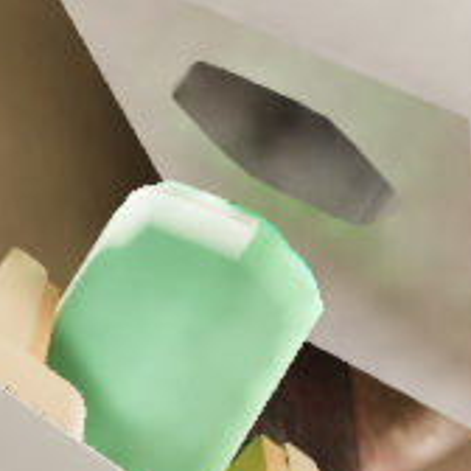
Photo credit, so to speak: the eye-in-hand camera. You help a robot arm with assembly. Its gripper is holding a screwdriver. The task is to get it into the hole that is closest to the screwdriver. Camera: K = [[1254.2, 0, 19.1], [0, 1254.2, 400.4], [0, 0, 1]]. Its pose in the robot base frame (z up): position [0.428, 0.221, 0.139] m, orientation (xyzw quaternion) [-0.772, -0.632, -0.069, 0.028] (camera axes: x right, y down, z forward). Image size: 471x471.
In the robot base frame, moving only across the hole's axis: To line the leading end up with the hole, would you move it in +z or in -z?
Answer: +z
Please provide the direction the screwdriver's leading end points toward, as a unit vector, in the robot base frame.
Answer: [-0.68, 0.71, -0.19]
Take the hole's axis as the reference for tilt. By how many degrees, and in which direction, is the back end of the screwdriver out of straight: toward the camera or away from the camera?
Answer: 11°, toward the camera
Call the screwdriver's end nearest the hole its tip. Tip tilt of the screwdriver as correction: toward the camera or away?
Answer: As correction, the tip should be tilted 11° toward the camera.
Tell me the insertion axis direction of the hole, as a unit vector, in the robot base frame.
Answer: [-0.70, 0.71, 0.00]
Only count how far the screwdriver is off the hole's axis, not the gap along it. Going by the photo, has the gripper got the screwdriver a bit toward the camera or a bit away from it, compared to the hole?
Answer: A bit away from the camera, 14.3 mm.
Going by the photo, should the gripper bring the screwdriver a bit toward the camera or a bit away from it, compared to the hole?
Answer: A bit toward the camera, 14.3 mm.
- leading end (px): (229,238)
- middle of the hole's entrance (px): (282,148)
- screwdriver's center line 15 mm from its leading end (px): (157,355)
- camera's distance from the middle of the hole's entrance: 12.1 cm
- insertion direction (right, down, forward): [0.56, -0.83, 0.04]
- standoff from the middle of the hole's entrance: 6.2 mm
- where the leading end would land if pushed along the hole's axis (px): (262,189)
